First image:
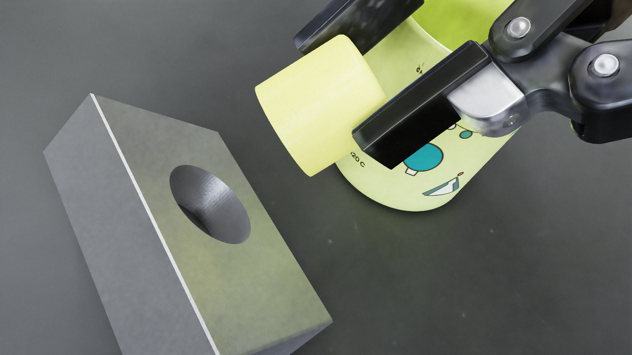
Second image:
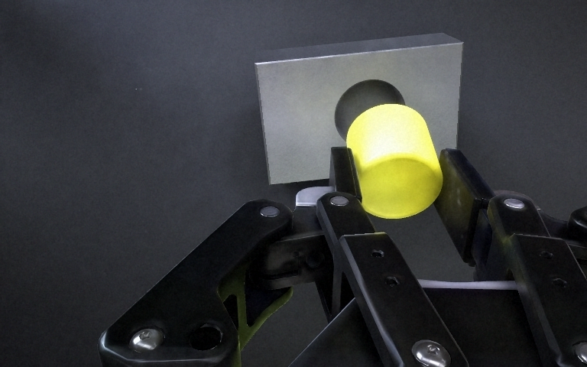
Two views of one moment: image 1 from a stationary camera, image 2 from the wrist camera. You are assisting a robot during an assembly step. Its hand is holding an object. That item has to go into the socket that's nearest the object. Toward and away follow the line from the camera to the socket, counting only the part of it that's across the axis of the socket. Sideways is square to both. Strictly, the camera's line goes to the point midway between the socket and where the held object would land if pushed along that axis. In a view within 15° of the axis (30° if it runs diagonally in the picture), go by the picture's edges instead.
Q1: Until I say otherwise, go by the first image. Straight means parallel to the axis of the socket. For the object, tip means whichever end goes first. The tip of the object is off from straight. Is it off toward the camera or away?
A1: toward
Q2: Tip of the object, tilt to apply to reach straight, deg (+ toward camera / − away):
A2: -9°
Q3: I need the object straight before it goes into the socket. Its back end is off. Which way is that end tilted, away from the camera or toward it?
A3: Away from the camera.
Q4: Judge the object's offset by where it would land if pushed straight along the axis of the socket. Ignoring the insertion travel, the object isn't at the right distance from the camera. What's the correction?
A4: Move it farther from the camera.
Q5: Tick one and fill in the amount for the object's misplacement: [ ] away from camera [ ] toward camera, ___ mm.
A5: Toward camera, 2 mm
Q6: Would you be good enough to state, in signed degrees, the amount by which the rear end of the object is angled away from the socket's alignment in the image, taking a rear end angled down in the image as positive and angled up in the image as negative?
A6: +12°
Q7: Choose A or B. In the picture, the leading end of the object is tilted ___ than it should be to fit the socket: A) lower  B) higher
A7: B
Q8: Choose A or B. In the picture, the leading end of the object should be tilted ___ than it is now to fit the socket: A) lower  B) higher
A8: A
